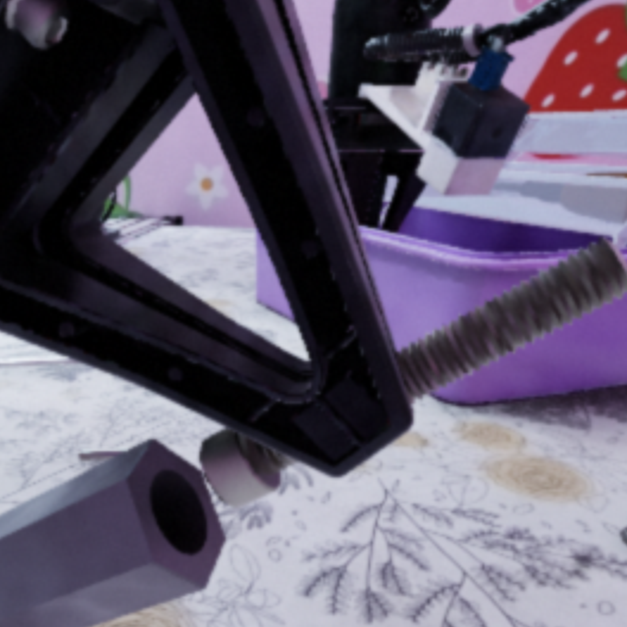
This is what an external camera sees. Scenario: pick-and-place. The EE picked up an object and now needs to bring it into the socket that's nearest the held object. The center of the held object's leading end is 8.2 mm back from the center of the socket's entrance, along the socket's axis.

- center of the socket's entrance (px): (179, 511)
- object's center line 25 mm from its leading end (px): (353, 404)
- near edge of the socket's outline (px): (156, 522)
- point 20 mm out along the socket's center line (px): (279, 469)
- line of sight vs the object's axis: 65.4°
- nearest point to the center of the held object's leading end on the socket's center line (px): (218, 495)
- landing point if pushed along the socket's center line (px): (183, 491)
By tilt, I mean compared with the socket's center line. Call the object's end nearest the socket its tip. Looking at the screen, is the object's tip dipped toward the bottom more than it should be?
Yes
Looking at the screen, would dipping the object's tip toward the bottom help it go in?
No
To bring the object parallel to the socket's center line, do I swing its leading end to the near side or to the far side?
far side
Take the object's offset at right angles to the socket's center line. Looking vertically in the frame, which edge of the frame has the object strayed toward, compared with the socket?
The top edge
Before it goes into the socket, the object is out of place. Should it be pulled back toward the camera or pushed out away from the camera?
Pulled back
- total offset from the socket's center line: 4.7 mm
